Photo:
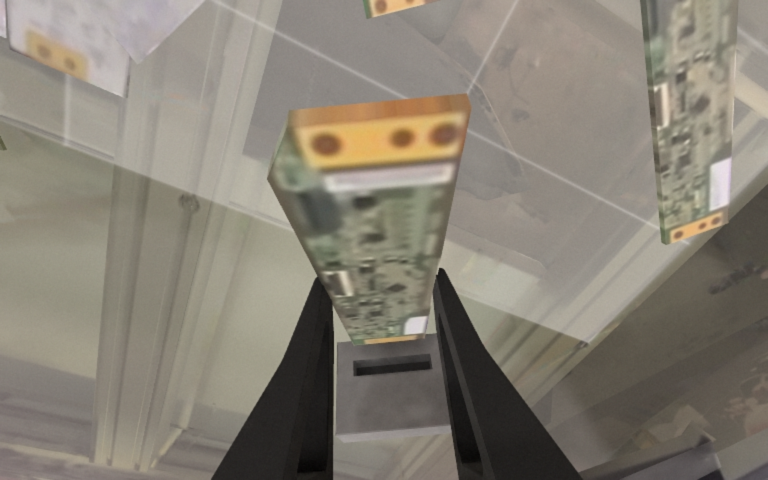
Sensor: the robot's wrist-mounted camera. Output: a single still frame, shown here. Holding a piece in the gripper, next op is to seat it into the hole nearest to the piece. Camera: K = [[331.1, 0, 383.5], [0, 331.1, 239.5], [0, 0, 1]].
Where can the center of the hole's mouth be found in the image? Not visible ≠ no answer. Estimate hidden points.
x=392, y=364
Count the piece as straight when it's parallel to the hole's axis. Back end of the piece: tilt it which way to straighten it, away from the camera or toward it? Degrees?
Away from the camera, 8°
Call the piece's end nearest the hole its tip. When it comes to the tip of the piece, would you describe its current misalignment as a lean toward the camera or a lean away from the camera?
Away
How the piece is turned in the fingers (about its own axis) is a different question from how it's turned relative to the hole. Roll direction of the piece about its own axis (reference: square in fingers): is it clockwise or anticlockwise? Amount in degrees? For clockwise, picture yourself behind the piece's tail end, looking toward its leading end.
anticlockwise, 1 degree
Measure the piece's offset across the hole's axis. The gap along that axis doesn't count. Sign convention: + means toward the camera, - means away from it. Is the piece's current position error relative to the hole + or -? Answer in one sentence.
The error is -.
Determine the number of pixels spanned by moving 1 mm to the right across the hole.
1.7
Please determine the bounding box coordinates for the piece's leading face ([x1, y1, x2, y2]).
[353, 332, 424, 345]
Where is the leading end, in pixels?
x=388, y=338
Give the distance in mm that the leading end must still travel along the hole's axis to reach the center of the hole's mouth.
13 mm
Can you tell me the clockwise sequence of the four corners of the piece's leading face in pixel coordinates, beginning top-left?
x=353, y=338, x=423, y=332, x=424, y=338, x=353, y=345
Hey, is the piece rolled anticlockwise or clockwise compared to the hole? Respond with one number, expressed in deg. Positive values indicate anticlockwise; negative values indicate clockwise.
0
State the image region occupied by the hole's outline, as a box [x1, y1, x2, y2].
[353, 353, 432, 376]
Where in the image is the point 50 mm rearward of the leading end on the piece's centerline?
x=384, y=312
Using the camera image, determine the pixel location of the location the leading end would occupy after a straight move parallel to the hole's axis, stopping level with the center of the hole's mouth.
x=389, y=347
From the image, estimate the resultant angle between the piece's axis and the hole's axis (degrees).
8 degrees
